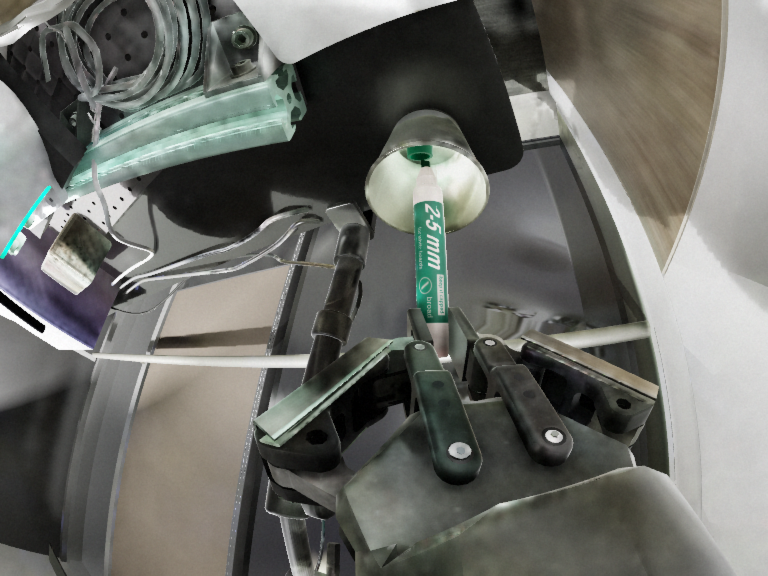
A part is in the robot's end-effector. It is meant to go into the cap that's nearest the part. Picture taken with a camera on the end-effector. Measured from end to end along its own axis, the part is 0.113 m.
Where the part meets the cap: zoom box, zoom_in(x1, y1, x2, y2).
zoom_in(370, 130, 470, 230)
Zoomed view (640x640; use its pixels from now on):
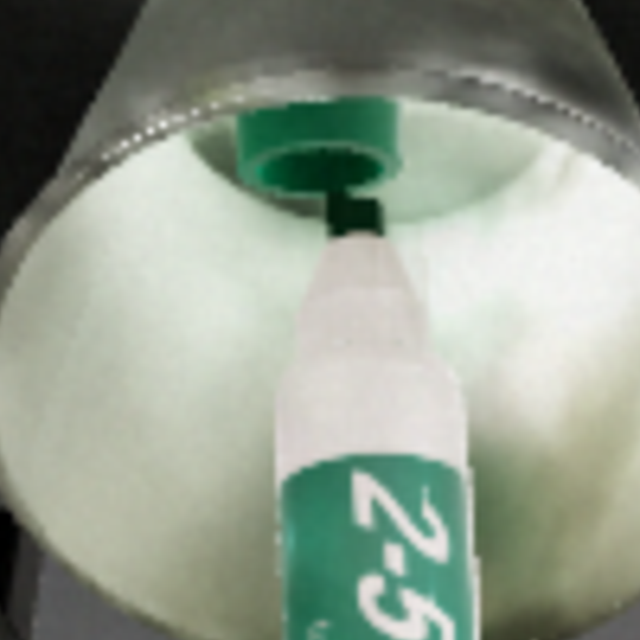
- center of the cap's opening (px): (320, 171)
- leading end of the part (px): (347, 193)
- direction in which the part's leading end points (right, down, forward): [-0.01, -0.99, 0.16]
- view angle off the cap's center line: 68.8°
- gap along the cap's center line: 6.1 mm
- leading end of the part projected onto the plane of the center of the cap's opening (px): (344, 133)

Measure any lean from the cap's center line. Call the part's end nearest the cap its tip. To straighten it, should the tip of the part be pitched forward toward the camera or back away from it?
The tip should be pitched forward toward the camera.

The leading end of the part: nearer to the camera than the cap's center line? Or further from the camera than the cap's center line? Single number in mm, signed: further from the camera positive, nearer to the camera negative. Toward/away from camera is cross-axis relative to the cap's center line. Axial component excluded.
-9.6

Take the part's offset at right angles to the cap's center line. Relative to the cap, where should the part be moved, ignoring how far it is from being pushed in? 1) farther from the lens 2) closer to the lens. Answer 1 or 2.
1

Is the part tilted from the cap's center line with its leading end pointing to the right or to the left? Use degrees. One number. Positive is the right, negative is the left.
-0.6
